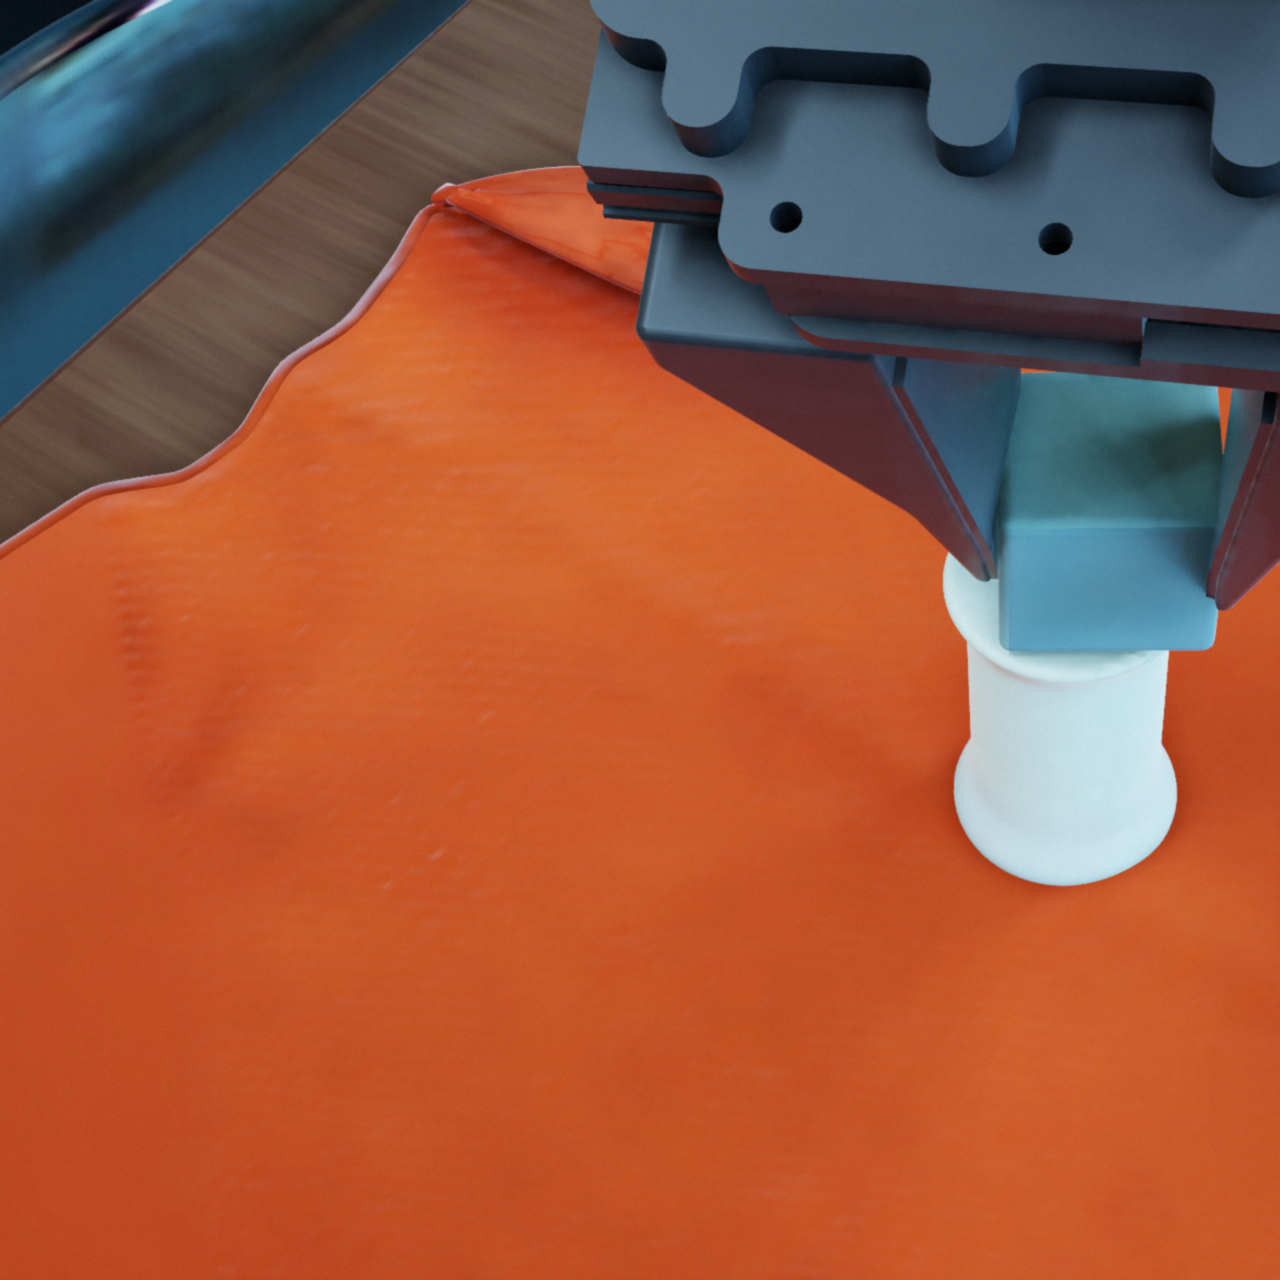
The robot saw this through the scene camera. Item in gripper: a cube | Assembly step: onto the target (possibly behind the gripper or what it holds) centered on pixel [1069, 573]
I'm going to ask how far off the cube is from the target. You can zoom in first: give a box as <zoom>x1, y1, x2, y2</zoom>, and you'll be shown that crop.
<zoom>760, 270, 1280, 790</zoom>
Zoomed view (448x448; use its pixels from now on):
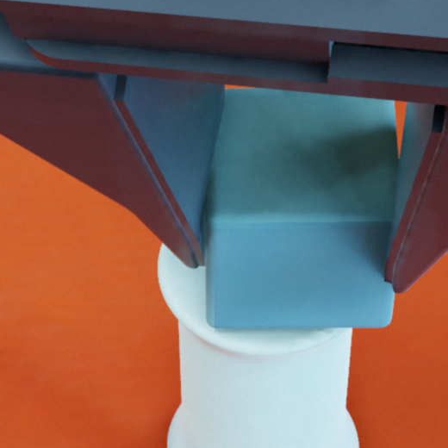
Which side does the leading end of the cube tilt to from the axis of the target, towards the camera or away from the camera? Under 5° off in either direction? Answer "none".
none
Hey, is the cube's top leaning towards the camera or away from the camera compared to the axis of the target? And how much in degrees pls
1° away
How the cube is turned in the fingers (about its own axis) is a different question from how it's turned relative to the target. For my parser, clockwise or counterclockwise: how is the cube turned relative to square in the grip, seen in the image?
counterclockwise
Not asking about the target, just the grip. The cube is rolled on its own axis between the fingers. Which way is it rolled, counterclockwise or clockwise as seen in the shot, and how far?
Counterclockwise, 9°
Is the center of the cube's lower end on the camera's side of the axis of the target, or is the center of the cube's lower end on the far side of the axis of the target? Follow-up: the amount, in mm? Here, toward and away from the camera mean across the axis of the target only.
1 mm to the camera's side
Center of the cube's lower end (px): [295, 262]
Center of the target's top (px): [266, 261]
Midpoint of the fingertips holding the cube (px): [291, 232]
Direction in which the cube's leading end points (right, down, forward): [0.13, 0.60, 0.79]
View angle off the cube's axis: 38°
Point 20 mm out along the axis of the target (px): [269, 165]
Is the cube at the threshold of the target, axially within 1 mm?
Yes
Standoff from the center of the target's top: 1 mm
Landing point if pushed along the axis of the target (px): [295, 265]
